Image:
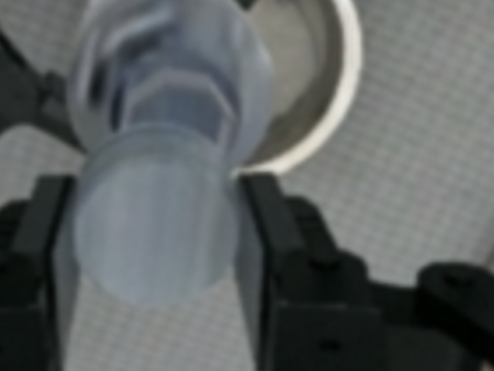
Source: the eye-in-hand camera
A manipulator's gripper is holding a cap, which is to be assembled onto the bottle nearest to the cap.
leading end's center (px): (155, 196)
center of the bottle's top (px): (179, 137)
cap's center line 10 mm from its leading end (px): (156, 221)
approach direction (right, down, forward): [0.00, -0.39, 0.92]
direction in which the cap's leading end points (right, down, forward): [0.01, -0.45, 0.89]
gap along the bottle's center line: 25.6 mm
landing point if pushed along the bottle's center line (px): (152, 151)
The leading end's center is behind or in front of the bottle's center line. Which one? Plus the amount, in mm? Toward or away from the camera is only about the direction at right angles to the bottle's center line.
2.8 mm behind
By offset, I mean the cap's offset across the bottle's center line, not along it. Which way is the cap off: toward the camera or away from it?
Away from the camera, 2.8 mm.
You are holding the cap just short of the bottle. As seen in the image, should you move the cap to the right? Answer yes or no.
Yes
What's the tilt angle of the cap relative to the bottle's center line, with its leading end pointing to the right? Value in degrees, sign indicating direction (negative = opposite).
1
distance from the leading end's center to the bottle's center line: 6.7 mm
